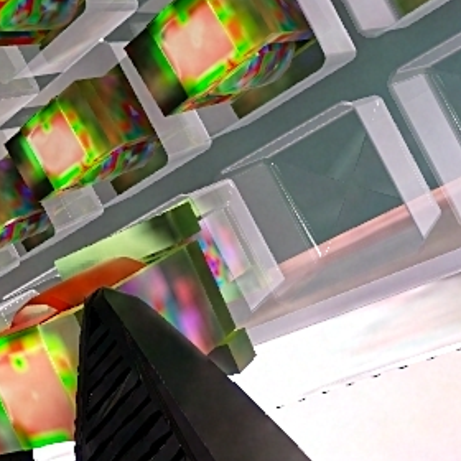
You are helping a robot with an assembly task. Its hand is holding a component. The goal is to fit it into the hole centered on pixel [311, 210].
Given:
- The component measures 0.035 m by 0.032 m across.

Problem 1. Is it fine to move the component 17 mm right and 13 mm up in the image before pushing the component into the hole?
No. Twist the component 5.0 deg counterclockwise, as seen from its tail end. Then make that move, and slide it straight in.
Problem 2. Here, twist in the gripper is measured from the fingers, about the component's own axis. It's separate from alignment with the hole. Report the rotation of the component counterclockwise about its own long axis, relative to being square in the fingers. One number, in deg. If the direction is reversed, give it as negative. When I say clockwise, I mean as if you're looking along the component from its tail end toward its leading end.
-6.6
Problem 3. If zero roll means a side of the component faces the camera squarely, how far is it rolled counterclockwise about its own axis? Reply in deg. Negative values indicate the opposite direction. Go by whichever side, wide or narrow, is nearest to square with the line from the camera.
-13.0
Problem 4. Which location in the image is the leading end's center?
[171, 293]
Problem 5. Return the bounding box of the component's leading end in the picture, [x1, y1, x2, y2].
[101, 210, 249, 367]
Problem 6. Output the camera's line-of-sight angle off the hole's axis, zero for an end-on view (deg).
21.5 deg
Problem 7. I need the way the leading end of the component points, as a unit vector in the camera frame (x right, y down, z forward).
[0.55, -0.31, 0.77]
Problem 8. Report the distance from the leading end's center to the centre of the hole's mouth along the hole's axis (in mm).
41 mm
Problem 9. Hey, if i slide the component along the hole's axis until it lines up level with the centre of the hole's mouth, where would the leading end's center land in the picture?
[242, 246]
